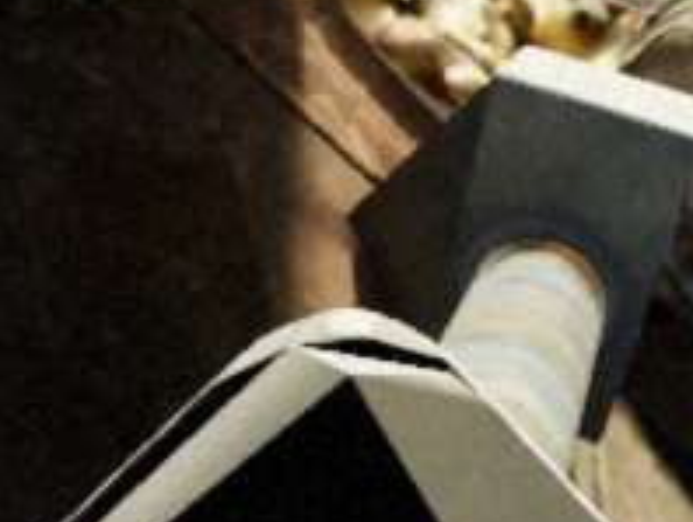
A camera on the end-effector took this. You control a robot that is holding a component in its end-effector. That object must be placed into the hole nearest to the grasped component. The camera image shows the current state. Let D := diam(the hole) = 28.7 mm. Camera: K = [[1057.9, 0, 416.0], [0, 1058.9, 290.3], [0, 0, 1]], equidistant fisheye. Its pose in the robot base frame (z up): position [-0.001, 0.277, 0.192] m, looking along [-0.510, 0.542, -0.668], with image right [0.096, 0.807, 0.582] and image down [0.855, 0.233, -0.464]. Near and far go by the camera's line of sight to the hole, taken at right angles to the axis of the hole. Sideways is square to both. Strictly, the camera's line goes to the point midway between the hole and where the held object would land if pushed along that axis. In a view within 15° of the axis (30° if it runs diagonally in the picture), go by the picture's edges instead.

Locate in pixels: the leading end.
(538, 302)
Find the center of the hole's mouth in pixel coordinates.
(536, 296)
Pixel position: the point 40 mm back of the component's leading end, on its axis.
(508, 381)
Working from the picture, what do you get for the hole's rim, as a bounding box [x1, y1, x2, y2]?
[472, 233, 602, 356]
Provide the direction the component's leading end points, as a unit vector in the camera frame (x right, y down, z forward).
[0.24, -0.33, 0.91]
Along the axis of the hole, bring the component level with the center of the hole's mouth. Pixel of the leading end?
(544, 291)
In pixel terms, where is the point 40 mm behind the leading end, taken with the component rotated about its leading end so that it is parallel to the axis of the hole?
(487, 394)
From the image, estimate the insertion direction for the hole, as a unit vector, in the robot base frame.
[-0.75, 0.63, -0.20]
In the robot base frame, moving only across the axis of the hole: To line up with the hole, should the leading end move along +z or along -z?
-z
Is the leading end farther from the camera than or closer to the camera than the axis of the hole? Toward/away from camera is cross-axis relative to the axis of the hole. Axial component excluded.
closer
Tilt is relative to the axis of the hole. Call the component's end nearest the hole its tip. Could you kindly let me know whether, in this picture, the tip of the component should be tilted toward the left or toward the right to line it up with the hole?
The tip should be tilted toward the right.
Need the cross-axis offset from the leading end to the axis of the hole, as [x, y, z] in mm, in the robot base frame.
[0.2, -0.4, -2.1]
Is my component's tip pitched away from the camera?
Yes.
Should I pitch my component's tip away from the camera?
No.
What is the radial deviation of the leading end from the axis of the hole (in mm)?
2.2 mm
